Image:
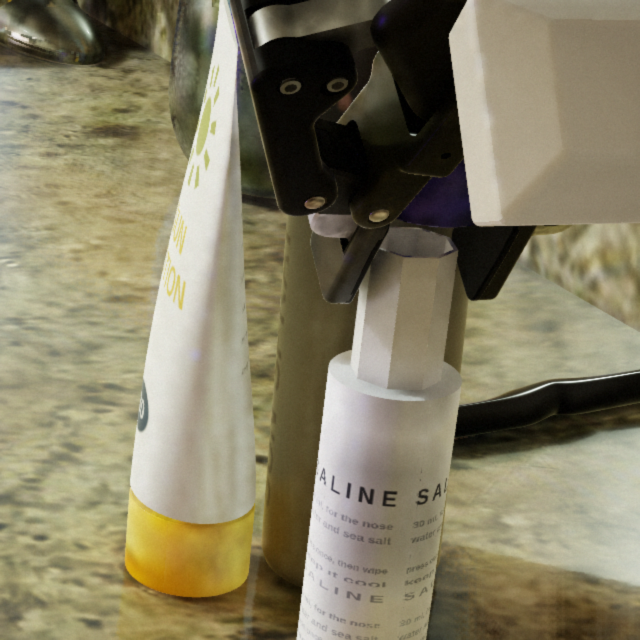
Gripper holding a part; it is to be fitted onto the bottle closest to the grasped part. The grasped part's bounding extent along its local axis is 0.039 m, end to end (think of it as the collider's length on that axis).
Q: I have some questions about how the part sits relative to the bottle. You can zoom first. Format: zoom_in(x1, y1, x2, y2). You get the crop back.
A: zoom_in(310, 100, 530, 320)
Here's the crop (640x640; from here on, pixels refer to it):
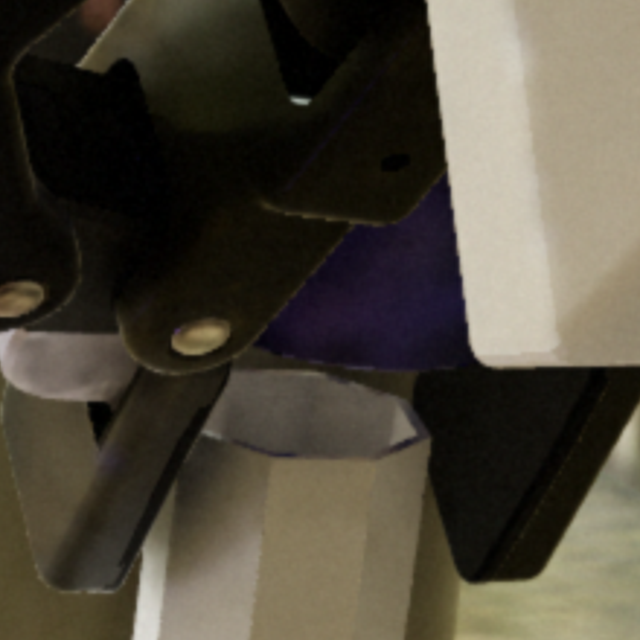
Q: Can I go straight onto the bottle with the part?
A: Not yet. Tilt the part's top 3° left and 4° away from the camera, pivoting on its bottom. Move the part 1.6 mm left and 1.2 mm away from the camera. Then guide it straight on.
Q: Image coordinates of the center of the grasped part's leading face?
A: (332, 288)
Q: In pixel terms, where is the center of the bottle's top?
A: (297, 413)
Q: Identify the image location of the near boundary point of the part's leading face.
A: (321, 366)
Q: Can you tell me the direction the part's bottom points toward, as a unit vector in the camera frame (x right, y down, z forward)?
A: [-0.15, 0.89, 0.43]
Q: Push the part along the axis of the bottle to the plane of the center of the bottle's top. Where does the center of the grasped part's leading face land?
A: (315, 420)
